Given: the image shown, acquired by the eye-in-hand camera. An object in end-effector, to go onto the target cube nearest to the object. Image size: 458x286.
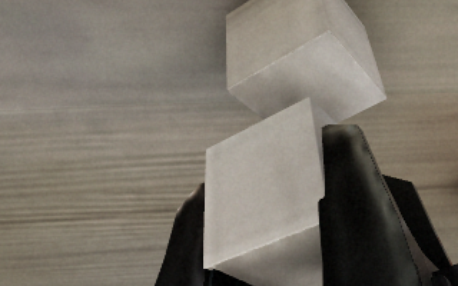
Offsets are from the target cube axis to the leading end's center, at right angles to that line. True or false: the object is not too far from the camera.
False

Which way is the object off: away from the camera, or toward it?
away

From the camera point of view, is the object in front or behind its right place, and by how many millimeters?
Behind, 6.8 mm

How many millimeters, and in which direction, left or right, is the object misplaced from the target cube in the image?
6.5 mm, left
